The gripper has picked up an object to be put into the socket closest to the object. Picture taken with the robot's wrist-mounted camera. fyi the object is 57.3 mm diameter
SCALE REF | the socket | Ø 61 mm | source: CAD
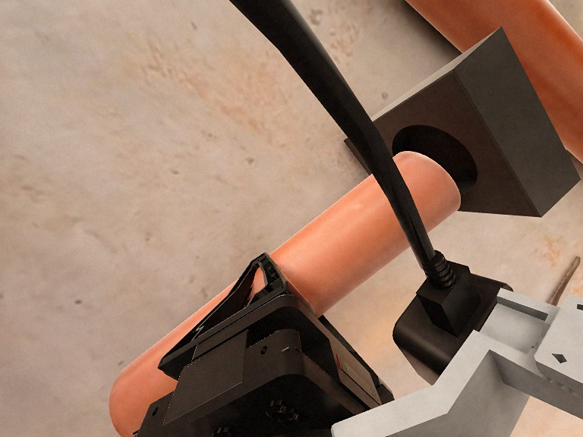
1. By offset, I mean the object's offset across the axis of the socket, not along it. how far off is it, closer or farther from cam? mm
farther, 10.6 mm

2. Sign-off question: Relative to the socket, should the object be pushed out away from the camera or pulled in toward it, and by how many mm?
In toward the camera, 10.6 mm

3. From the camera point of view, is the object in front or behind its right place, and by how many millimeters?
Behind, 10.6 mm

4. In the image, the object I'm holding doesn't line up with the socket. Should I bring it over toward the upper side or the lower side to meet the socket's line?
upper

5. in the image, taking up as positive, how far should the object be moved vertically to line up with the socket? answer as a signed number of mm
+7.8 mm

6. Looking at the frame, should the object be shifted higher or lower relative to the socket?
Higher

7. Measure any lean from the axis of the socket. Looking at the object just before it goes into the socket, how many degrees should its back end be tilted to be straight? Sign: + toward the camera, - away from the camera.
+3°

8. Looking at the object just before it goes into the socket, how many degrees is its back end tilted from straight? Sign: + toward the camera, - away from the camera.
-3°

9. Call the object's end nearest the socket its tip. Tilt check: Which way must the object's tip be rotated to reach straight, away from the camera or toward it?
The tip must be rotated 3° away from the camera.

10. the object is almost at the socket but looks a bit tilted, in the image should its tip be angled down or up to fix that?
its tip should be angled up.

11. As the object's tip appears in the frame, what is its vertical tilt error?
Tip tilted down
